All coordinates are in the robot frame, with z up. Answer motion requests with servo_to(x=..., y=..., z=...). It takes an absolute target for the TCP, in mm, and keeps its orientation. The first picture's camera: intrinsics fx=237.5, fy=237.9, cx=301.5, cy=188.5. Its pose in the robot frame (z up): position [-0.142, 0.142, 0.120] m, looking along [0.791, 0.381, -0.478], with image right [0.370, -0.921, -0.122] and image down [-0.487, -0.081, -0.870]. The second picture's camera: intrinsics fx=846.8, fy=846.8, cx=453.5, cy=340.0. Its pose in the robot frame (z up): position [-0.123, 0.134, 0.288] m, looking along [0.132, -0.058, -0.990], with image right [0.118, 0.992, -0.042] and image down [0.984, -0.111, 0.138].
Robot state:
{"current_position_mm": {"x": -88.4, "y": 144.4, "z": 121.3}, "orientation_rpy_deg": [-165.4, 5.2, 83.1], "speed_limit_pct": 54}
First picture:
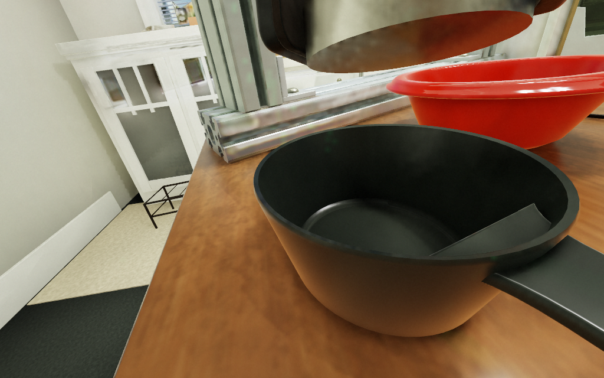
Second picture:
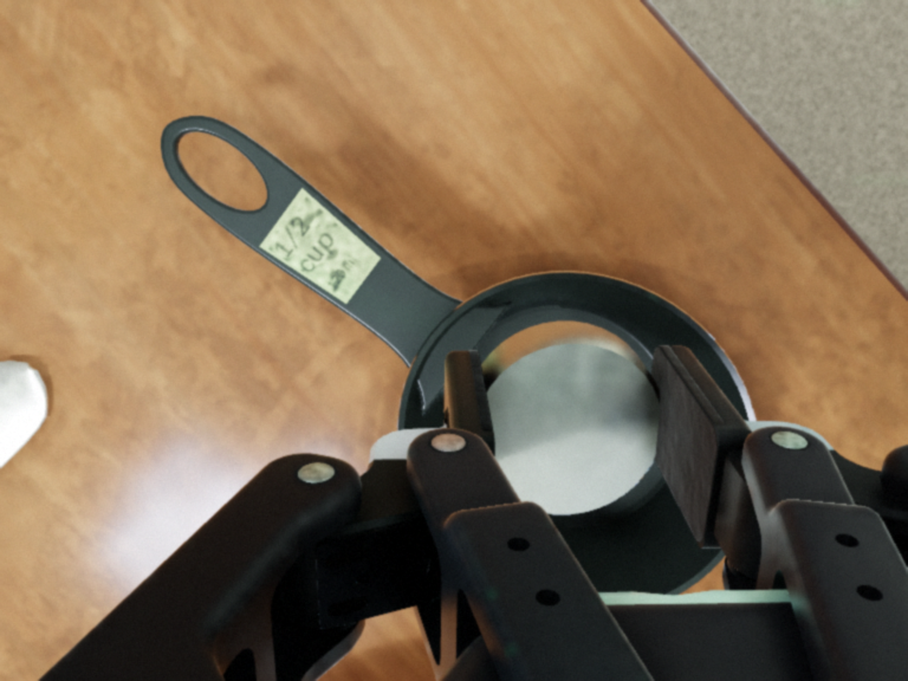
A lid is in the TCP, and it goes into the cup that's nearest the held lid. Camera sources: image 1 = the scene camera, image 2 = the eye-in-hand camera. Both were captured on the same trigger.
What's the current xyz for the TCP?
{"x": -88.4, "y": 144.4, "z": 121.3}
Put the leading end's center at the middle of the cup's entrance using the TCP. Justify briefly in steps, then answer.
Now at {"x": -88.4, "y": 144.4, "z": 121.3}
Move by {"x": 17.0, "y": 5.2, "z": -30.2}
x: -88.4 + 17.0 = -71.4
y: 144.4 + 5.2 = 149.6
z: 121.3 - 30.2 = 91.1
Final answer: servo_to(x=-71.4, y=149.6, z=91.1)
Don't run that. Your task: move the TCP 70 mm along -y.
servo_to(x=-88.4, y=74.4, z=121.3)
